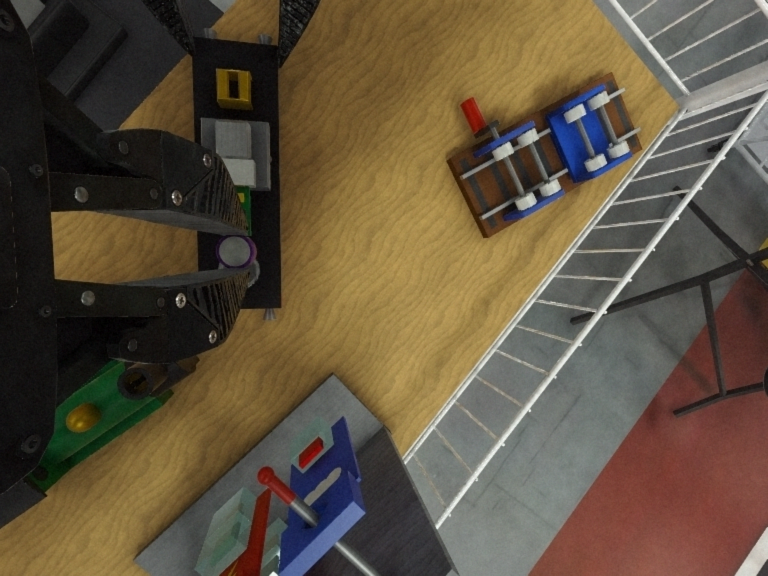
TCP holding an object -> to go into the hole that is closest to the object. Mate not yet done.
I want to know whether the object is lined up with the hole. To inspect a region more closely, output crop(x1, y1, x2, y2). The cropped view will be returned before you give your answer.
crop(210, 190, 320, 300)
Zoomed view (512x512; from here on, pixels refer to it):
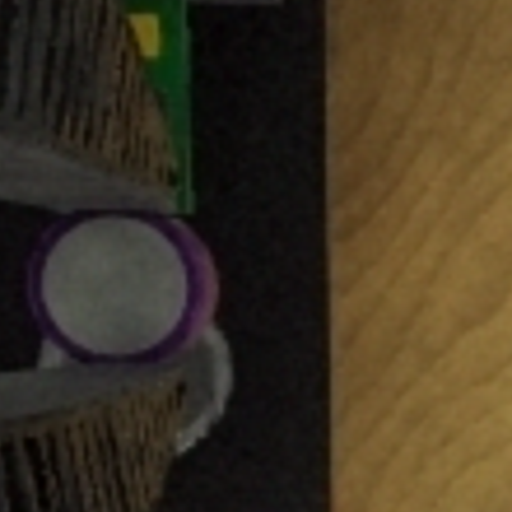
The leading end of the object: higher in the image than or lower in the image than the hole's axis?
higher
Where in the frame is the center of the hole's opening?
(133, 373)
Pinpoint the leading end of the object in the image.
(134, 287)
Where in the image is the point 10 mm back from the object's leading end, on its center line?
(115, 286)
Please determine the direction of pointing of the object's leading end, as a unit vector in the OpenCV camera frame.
[-0.16, -0.08, 0.98]
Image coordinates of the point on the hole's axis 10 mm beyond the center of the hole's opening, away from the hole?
(120, 376)
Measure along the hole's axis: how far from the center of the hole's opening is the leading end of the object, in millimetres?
Unclear when looking along the axis: about 13 to 39 mm. A look from the side would help.
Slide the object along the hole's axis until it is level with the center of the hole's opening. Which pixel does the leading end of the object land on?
(172, 290)
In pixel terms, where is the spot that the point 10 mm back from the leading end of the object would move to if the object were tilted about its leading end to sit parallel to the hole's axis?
(119, 285)
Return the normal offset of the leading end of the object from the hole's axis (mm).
11.7
